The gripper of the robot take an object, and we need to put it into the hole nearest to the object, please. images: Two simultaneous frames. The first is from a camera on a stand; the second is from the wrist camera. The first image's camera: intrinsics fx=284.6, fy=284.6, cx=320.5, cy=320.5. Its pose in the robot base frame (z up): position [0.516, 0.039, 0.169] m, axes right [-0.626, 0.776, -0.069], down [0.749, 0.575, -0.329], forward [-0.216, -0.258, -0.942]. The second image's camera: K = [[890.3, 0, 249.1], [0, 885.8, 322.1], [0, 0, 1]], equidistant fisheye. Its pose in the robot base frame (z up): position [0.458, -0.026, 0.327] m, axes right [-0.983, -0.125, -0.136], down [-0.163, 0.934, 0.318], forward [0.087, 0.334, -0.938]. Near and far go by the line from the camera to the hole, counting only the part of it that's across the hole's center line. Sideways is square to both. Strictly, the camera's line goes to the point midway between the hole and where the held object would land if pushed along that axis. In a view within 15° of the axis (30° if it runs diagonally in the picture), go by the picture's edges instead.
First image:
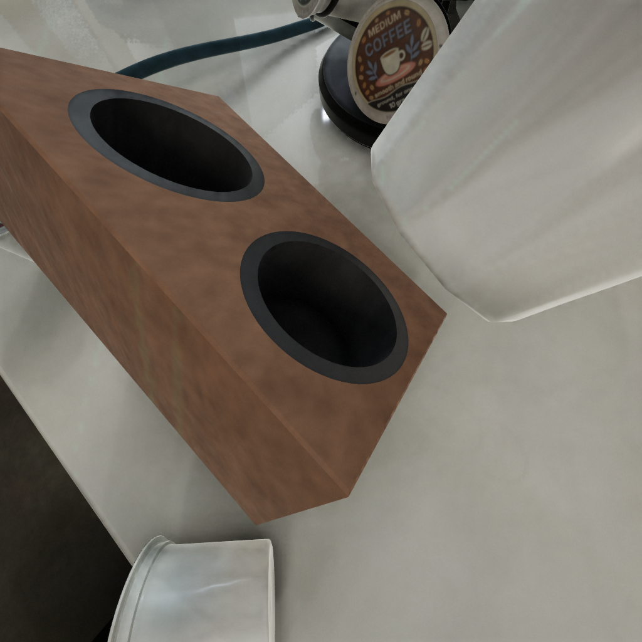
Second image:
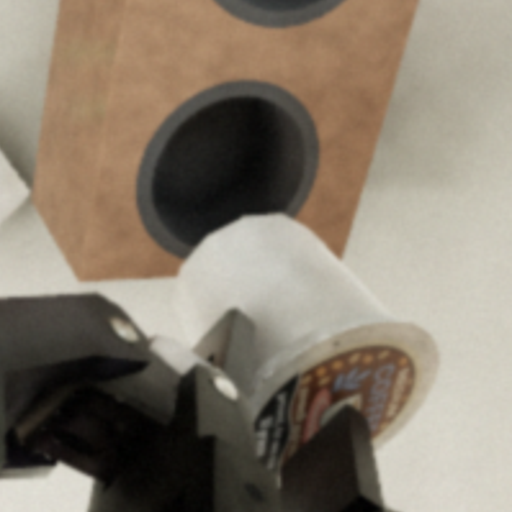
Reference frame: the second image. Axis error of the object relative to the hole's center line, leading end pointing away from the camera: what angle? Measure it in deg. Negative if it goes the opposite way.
-6

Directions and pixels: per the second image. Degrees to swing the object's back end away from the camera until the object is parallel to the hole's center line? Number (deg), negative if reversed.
-6

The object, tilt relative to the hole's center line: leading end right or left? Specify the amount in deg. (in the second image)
Right, 6°

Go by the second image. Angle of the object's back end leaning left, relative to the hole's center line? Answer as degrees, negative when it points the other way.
6

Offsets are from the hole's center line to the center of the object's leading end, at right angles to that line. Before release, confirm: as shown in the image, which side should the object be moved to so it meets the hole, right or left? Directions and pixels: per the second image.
Right

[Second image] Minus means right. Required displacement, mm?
-15 mm
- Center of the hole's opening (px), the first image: [333, 296]
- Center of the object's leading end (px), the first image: [443, 232]
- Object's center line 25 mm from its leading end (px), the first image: [630, 89]
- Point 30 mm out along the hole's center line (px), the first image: [403, 210]
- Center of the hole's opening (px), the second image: [231, 175]
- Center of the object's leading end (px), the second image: [244, 274]
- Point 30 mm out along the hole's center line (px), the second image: [284, 226]
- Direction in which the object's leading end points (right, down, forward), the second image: [-0.42, -0.66, 0.62]
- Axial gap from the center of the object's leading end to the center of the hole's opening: 35 mm
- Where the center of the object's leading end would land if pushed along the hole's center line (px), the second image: [186, 209]
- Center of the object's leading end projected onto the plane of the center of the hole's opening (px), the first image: [339, 339]

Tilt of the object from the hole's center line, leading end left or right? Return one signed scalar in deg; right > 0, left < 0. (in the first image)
-9

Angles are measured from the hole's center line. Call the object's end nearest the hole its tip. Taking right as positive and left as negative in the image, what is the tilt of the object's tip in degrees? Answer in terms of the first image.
-9°
